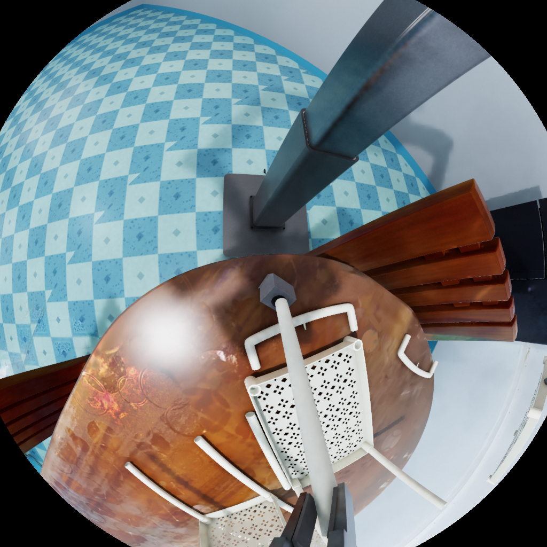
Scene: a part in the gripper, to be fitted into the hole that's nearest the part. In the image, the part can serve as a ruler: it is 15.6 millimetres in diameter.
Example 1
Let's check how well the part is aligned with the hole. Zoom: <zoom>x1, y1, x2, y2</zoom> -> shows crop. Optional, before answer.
<zoom>220, 260, 320, 360</zoom>
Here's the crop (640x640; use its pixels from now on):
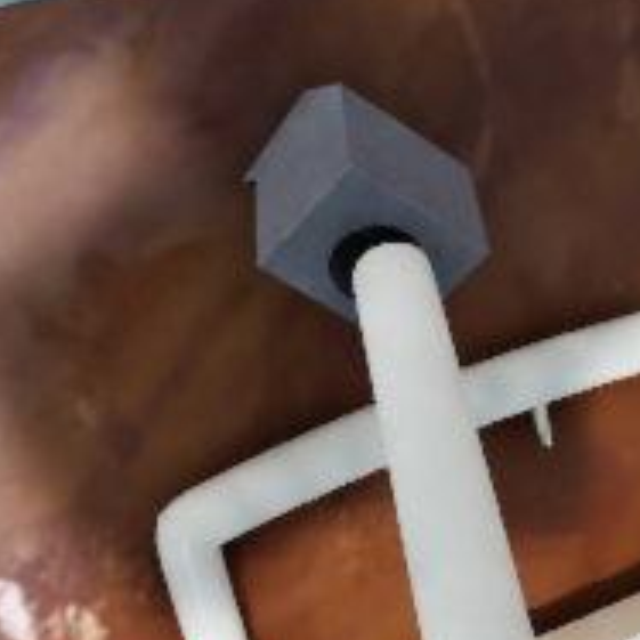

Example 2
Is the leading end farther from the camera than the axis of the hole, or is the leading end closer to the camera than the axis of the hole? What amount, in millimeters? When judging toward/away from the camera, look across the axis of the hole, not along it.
0.3 mm closer

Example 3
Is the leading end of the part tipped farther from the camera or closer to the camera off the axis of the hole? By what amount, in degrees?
1.2° farther

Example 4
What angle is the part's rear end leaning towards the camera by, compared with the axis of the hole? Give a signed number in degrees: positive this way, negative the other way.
1.2

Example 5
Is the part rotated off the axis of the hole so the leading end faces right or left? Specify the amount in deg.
2.9° left

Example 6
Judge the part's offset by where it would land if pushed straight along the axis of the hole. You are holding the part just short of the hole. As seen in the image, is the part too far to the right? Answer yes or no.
Yes

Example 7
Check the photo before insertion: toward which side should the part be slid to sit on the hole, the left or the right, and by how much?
The left, 2.7 mm
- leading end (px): [391, 274]
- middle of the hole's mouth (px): [376, 264]
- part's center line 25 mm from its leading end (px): [410, 353]
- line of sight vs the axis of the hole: 36.7°
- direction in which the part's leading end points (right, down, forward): [-0.10, -0.46, 0.88]
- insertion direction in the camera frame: [-0.06, -0.48, 0.87]
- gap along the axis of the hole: 4.4 mm
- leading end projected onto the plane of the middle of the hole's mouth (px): [390, 261]
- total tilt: 3.2°
